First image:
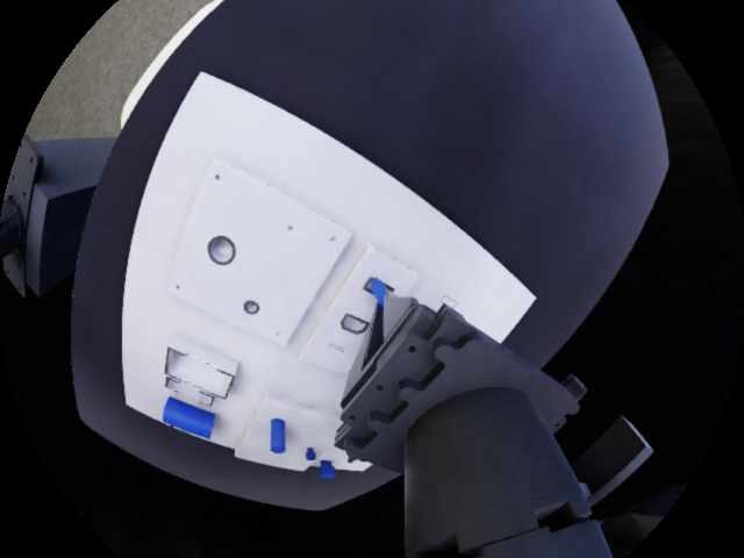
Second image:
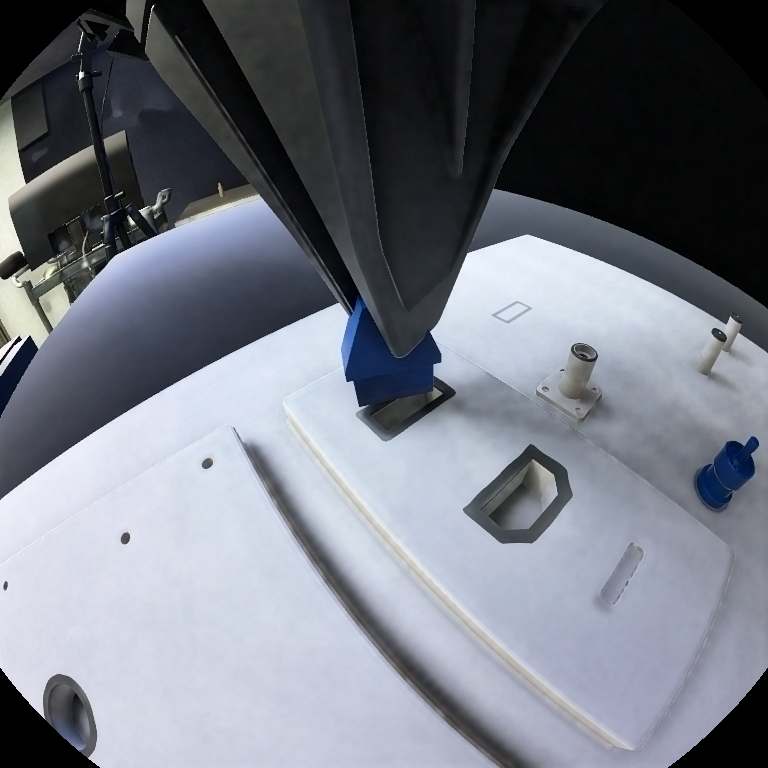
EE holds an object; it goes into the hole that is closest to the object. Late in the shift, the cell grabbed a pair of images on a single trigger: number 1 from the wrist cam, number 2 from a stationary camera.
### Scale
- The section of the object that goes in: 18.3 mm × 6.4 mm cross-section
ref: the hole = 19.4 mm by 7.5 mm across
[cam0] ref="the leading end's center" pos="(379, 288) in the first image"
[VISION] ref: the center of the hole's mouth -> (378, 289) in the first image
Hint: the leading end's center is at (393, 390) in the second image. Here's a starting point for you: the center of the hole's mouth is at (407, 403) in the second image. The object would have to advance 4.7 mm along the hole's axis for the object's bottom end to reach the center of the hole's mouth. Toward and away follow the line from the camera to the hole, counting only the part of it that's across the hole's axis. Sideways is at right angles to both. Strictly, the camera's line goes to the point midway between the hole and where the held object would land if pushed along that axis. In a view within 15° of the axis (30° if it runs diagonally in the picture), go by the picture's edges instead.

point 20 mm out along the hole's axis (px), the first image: (385, 301)
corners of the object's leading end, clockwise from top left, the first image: (369, 281), (377, 276), (388, 294), (381, 299)
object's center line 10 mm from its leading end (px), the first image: (382, 294)
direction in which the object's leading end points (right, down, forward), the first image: [-0.21, -0.41, 0.89]
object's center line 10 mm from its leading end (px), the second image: (390, 358)
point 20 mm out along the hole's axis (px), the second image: (404, 337)
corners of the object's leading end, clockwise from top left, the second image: (355, 389), (426, 374), (433, 391), (358, 407)
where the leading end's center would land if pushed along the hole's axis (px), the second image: (395, 403)
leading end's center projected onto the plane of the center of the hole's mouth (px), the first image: (377, 285)
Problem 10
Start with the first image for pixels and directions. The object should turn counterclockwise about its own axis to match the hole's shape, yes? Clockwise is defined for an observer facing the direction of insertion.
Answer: yes
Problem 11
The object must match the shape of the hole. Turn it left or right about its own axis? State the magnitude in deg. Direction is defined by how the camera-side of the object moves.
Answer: left, 26 deg
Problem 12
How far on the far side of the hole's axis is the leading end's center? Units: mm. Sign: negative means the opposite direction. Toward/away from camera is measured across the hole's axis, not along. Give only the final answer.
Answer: -3.2
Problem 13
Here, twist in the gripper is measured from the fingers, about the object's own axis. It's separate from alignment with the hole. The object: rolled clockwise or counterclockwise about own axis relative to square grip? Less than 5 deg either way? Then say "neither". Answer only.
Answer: clockwise
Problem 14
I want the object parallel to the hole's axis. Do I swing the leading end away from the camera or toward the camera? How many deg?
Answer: toward, 1 deg
